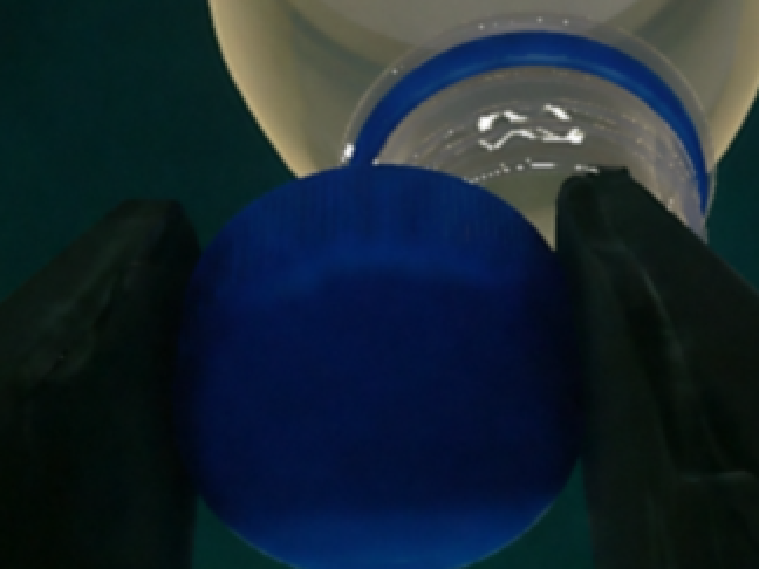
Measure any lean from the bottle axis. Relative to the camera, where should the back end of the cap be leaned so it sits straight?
Away from the camera

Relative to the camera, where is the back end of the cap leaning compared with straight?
Toward the camera

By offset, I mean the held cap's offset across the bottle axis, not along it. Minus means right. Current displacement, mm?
12.8 mm

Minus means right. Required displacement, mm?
-12.8 mm

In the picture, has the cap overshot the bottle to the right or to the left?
It has overshot to the left.
